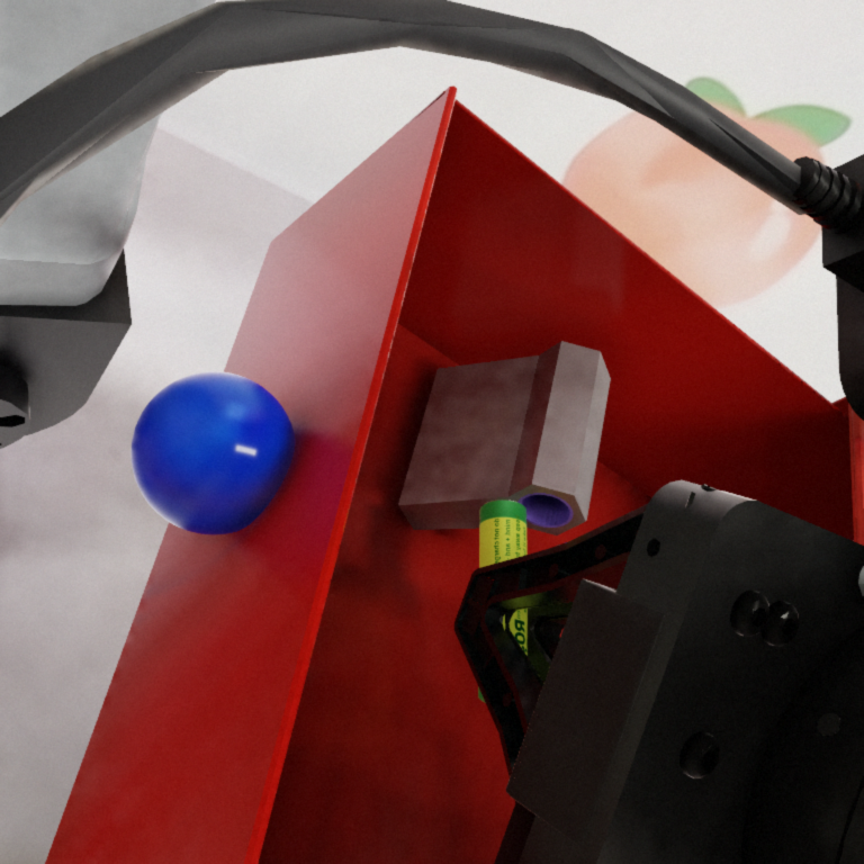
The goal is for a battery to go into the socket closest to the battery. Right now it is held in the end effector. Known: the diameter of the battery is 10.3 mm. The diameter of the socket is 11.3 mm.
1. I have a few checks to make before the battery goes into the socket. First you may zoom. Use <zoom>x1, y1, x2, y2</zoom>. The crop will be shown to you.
<zoom>340, 430, 570, 660</zoom>
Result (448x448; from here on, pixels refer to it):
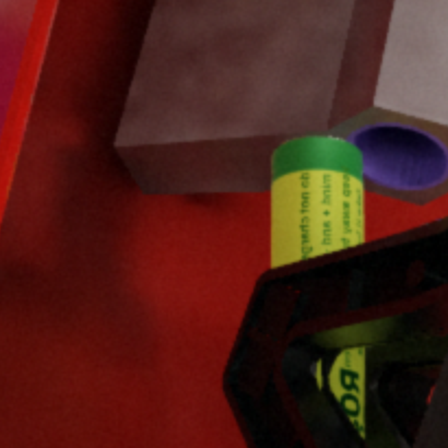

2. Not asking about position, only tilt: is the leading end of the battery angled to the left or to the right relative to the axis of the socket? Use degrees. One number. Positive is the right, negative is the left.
-11

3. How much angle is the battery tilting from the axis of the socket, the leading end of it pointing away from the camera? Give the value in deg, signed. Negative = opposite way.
-12

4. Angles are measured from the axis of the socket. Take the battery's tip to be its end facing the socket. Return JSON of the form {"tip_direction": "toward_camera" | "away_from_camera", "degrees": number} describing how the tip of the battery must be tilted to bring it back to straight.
{"tip_direction": "away_from_camera", "degrees": 12}

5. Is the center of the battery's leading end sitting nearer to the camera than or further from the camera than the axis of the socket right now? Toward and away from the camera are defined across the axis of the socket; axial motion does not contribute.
Nearer

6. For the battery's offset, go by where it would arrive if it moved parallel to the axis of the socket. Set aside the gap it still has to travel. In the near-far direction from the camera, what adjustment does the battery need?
Move it farther from the camera.

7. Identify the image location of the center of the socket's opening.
[398, 156]

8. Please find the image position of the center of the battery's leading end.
[317, 144]

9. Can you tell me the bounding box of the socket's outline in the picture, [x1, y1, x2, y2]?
[349, 126, 447, 186]

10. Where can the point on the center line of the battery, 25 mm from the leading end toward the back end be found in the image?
[317, 355]

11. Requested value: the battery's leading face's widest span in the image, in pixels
90 px

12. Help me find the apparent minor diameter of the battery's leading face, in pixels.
36 px

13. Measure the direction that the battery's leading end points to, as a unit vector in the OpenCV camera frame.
[0.02, -0.89, 0.46]

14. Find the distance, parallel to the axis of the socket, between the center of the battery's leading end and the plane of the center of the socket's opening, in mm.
1.7 mm

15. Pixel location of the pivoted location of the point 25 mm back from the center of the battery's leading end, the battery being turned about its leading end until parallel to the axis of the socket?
[275, 329]
